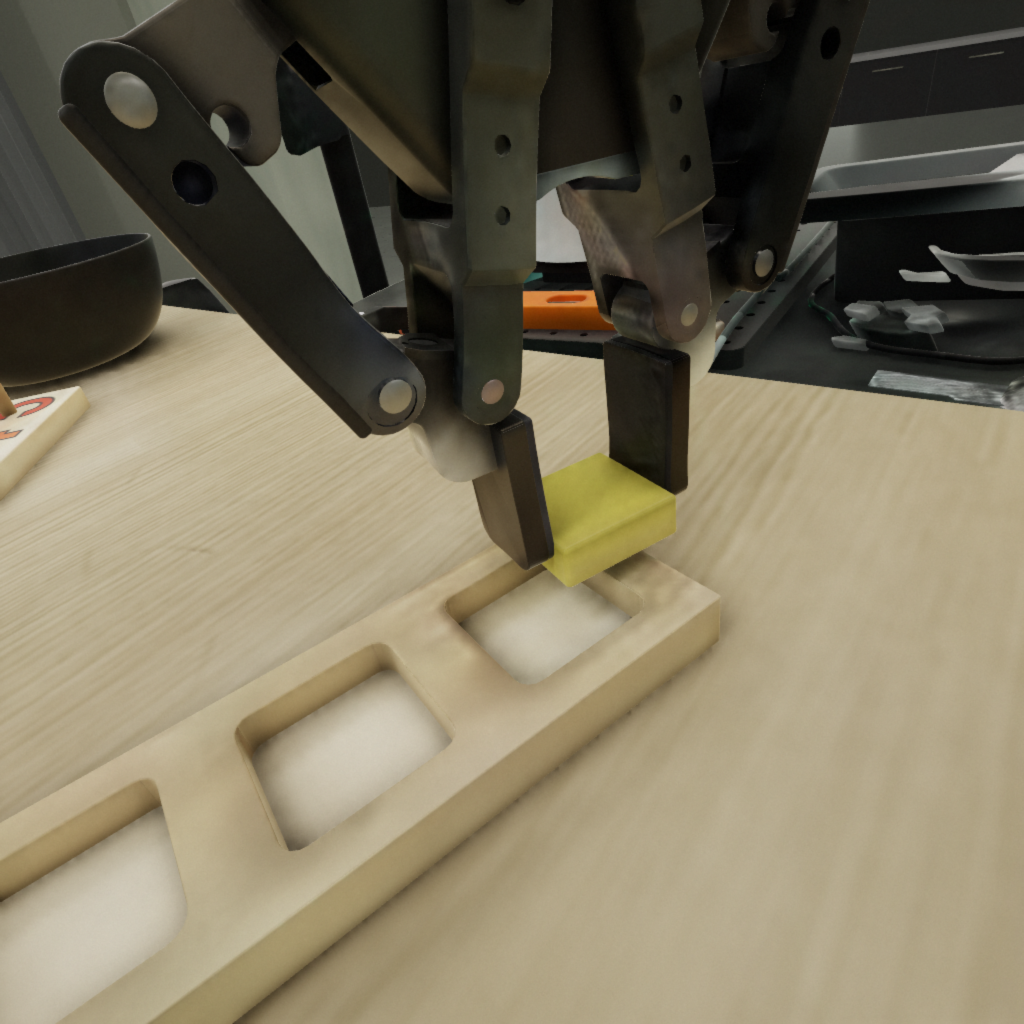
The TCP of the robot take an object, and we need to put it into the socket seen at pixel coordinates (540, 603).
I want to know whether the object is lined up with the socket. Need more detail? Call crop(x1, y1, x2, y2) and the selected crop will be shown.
crop(340, 320, 840, 820)
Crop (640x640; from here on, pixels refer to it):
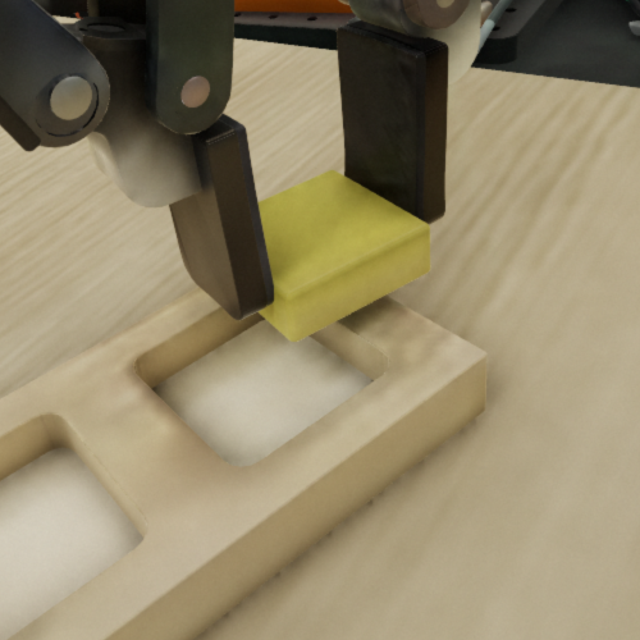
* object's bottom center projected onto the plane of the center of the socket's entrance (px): [319, 295]
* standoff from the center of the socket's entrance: 6 mm
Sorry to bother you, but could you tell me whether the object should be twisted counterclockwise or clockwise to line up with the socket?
Counterclockwise
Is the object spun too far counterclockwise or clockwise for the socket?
Clockwise
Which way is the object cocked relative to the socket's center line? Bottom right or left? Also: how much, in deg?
0.1° left
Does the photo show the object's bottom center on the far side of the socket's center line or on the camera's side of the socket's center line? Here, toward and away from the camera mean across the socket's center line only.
far side
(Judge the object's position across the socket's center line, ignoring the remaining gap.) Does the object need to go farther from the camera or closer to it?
Closer to the camera, by 17 mm.
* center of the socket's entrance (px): [256, 362]
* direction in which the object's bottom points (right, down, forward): [0.15, 0.82, 0.55]
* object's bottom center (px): [317, 271]
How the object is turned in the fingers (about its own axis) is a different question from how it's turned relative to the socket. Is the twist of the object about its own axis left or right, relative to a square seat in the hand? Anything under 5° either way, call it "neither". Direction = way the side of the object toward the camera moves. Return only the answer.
neither
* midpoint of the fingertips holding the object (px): [316, 254]
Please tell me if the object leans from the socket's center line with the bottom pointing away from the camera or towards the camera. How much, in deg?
0.0°
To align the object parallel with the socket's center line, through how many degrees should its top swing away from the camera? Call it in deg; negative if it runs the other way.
0.0
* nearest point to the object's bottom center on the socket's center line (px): [252, 338]
